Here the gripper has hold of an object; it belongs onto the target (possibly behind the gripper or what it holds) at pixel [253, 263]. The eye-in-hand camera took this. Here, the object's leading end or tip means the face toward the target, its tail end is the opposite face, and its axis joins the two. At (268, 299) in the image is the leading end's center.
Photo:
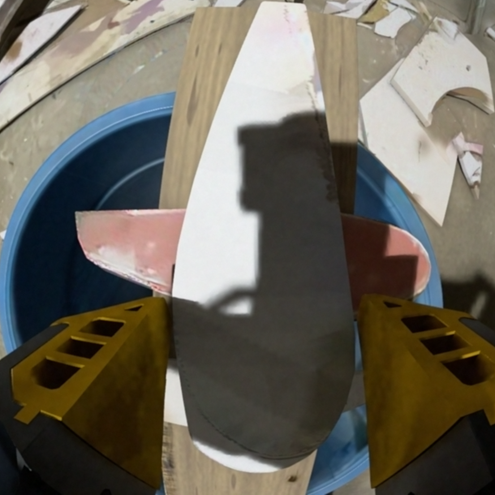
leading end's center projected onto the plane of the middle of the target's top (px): (262, 274)
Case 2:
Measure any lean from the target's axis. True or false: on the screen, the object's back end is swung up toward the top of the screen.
False
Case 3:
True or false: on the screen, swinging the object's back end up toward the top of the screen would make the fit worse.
False
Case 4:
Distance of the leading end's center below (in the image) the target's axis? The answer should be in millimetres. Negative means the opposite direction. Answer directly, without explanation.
5.6
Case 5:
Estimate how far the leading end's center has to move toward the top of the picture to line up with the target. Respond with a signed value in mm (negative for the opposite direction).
5.6
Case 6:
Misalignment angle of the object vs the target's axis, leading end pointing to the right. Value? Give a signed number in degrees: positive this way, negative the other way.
3
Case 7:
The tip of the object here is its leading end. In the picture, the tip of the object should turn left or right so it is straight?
left
